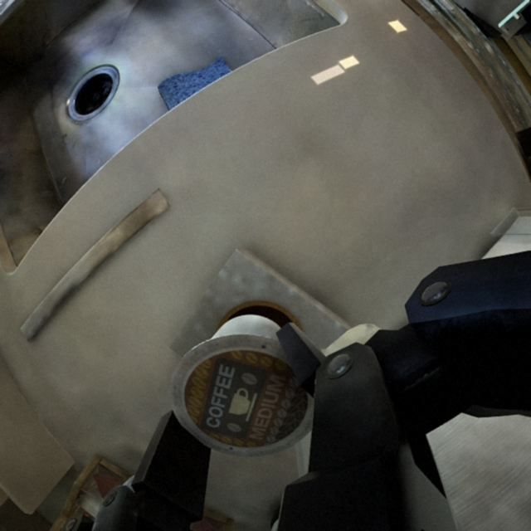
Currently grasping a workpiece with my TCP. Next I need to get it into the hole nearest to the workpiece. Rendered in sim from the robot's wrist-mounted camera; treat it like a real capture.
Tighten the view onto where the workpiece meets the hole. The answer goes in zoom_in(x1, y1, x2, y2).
zoom_in(160, 240, 350, 430)
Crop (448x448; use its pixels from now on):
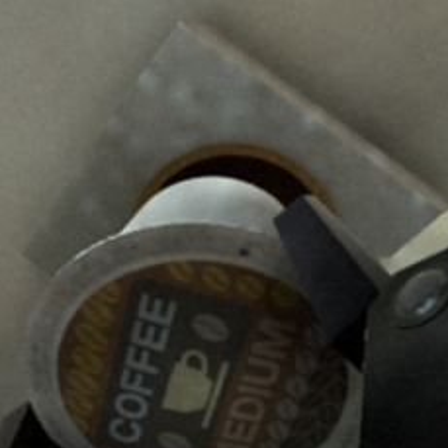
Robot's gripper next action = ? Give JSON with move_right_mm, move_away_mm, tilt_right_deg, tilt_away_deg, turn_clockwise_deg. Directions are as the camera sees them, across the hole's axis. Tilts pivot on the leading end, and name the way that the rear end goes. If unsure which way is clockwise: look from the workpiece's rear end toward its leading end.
{"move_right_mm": 3.7, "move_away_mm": 2.6, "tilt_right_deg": -1, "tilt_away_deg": 0, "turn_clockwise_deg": 0}
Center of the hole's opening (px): (233, 246)
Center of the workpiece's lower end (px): (214, 261)
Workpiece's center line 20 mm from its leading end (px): (209, 307)
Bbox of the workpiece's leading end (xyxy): [124, 175, 305, 337]
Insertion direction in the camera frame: [0.02, -0.09, 1.00]
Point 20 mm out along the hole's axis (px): (229, 284)
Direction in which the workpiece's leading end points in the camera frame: [-0.01, -0.10, 0.99]
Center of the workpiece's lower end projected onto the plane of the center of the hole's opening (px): (219, 233)
